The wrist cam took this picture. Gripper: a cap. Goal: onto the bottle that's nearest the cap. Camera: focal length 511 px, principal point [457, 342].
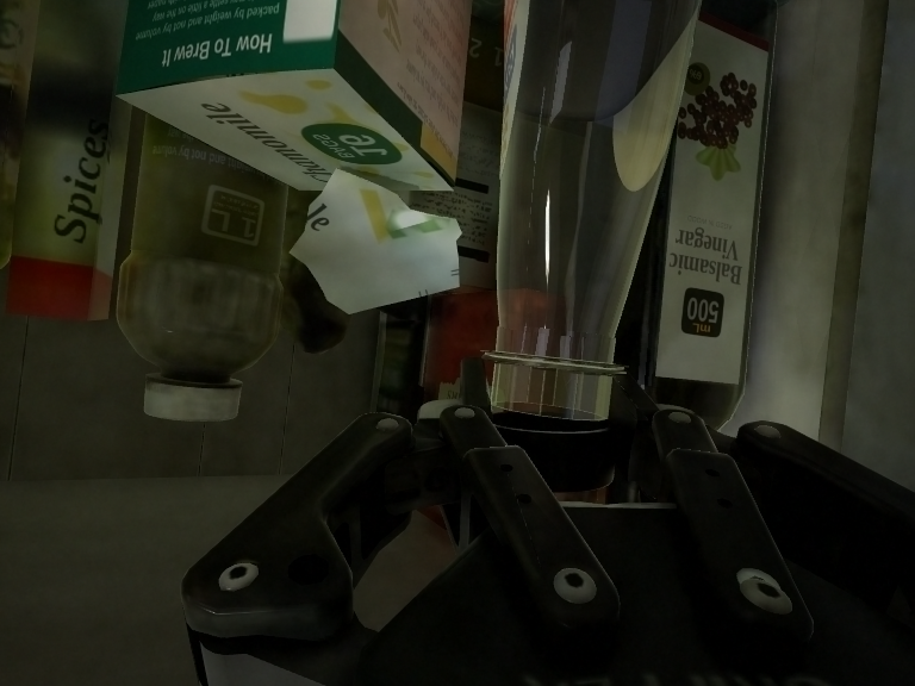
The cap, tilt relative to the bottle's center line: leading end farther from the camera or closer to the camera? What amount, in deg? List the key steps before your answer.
Leading end at [546, 420]
10 mm back along its center line: [545, 453]
If it were straight, that would be at [542, 453]
The difference has a component of 0.2 px farther from the camera
At about 0.62 px/mm, that's 0.2 / 0.62 = 0.3 mm
Its tail end leans asin(0.3 / 10) = 2° that way, so its leading end points closer to the camera
=> closer, 2°
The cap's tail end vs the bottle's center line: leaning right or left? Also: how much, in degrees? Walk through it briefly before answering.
Leading end at [546, 420]
10 mm back along its center line: [545, 453]
If it were straight, that would be at [542, 453]
The difference has a component of 2.8 px right
At about 3.42 px/mm, that's 2.8 / 3.42 = 0.8 mm
Its tail end leans asin(0.8 / 10) = 5° that way, so its leading end points left
=> right, 5°
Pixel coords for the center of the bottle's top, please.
[546, 410]
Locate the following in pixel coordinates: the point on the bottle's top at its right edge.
[606, 418]
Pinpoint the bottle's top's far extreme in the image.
[547, 404]
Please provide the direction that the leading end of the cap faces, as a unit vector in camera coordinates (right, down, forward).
[0.03, -1.00, -0.01]
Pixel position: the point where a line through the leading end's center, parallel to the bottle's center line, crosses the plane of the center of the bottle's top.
[547, 410]
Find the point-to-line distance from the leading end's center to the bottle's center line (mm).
0.5 mm
